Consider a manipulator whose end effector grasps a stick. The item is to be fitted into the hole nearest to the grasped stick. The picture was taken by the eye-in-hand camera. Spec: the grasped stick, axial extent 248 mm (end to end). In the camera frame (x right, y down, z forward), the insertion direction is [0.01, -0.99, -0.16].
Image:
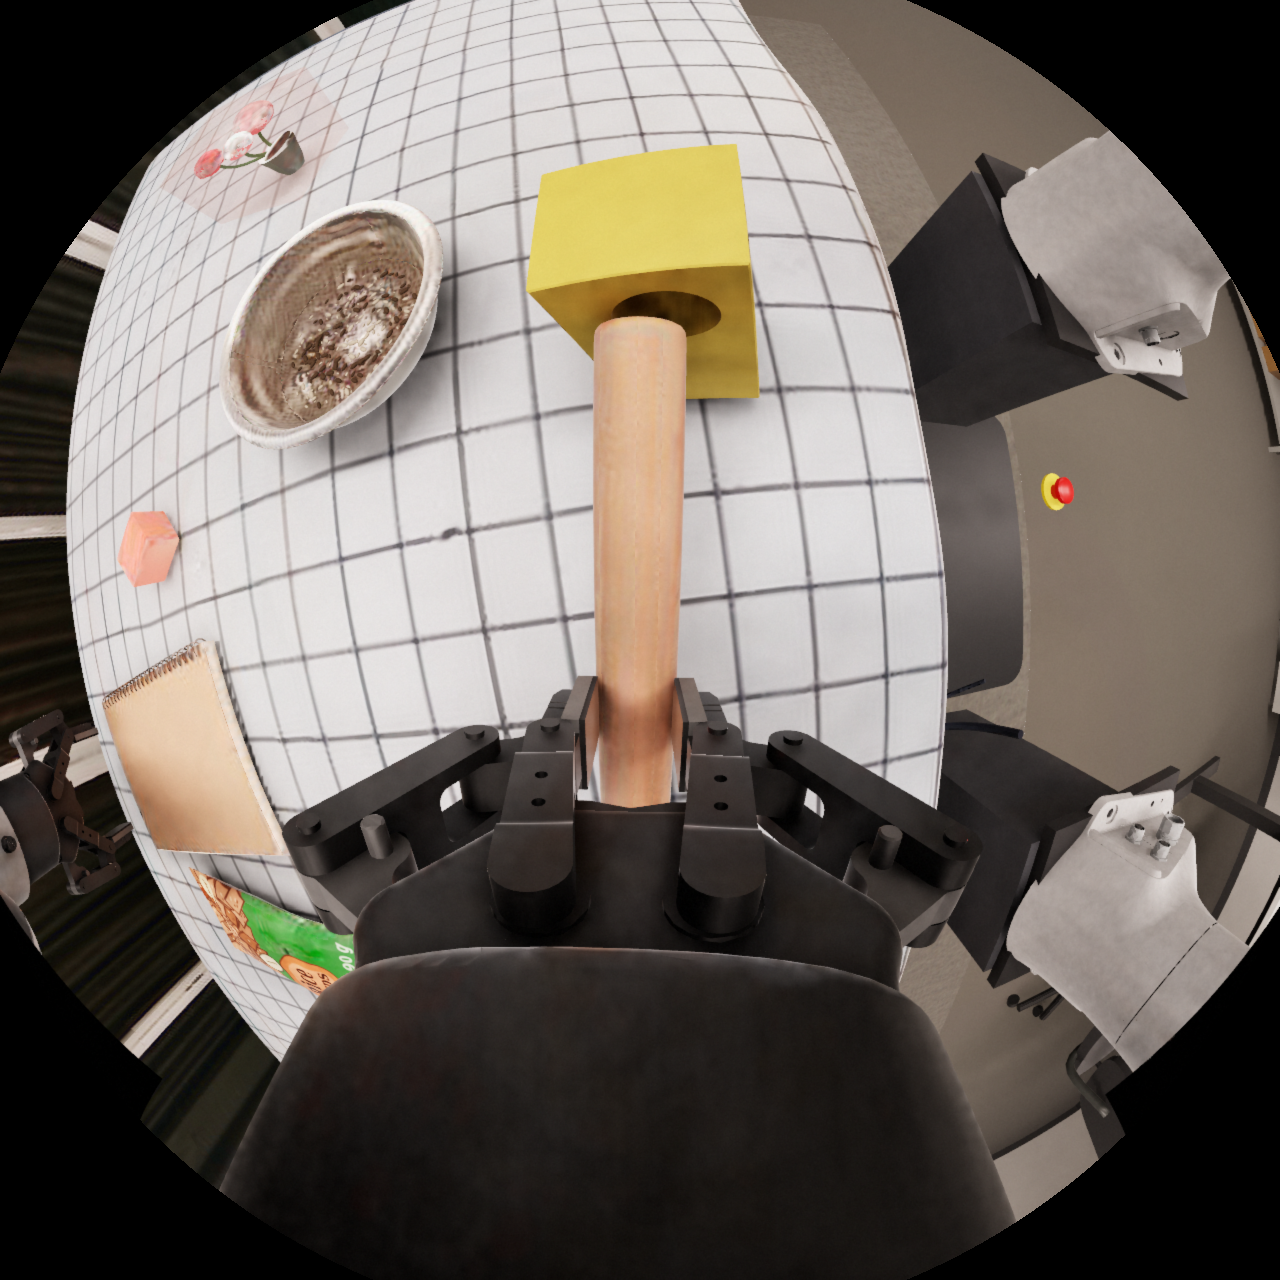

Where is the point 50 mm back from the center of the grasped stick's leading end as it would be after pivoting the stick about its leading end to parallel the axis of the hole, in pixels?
(637, 483)
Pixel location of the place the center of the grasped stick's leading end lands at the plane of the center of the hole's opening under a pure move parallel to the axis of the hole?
(639, 315)
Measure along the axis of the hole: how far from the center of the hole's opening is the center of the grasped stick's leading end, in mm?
4 mm
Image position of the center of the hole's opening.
(666, 316)
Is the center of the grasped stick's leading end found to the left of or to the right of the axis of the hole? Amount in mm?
Left, 8 mm
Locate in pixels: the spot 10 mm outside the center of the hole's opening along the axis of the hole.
(666, 344)
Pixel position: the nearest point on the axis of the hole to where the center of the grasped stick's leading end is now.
(666, 326)
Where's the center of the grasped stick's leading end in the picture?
(639, 325)
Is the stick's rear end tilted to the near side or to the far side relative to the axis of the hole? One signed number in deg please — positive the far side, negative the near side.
+12
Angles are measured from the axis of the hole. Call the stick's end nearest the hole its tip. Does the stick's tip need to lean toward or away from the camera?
It needs to lean away from the camera.
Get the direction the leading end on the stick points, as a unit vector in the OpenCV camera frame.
[0.01, -0.93, -0.36]
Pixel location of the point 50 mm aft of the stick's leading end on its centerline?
(637, 485)
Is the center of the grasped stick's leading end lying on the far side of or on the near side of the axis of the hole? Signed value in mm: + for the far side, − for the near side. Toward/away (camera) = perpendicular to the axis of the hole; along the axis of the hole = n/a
-1
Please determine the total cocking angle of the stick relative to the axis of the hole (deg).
12°
